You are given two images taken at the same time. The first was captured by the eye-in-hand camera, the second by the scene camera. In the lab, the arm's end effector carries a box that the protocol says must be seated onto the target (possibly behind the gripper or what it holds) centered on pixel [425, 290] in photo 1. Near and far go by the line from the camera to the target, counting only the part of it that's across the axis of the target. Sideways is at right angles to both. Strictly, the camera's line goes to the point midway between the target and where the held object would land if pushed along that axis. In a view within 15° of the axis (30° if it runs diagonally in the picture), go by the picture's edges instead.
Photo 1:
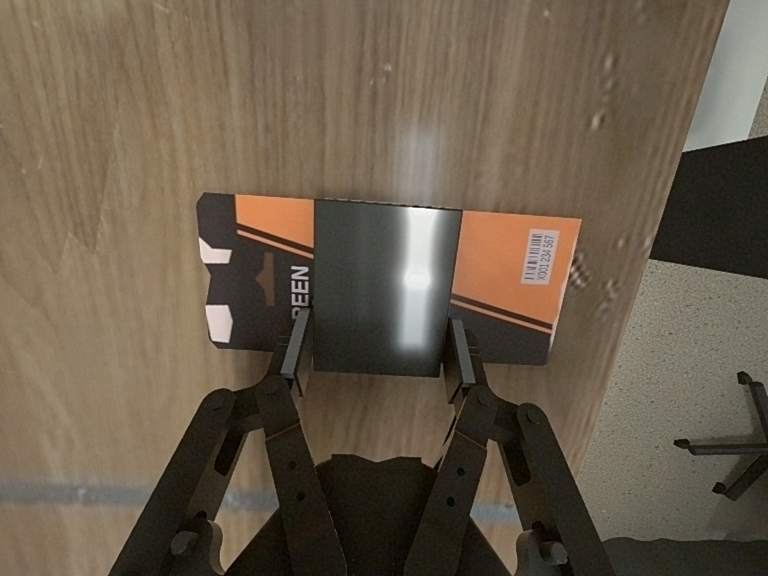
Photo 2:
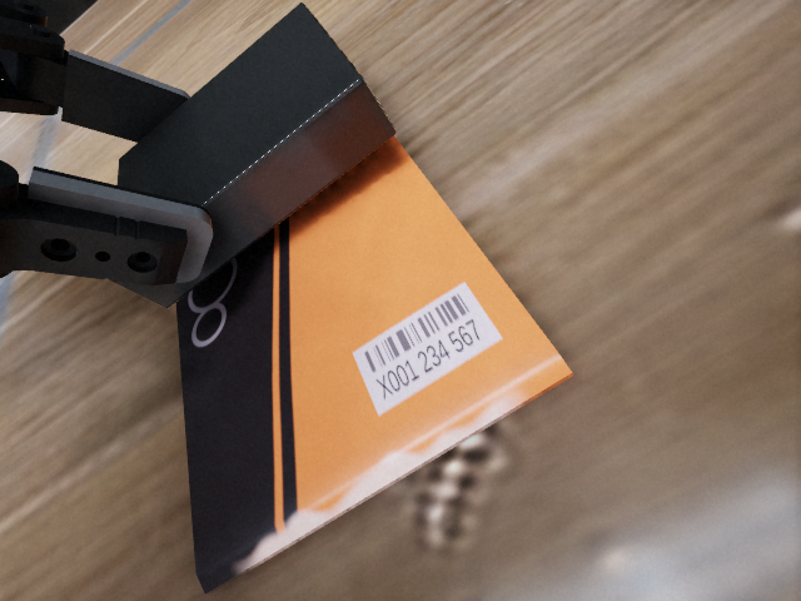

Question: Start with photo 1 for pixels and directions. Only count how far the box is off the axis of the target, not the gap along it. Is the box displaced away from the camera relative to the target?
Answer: No

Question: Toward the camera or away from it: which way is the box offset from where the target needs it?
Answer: Toward

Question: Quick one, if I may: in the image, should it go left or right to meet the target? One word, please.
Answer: right
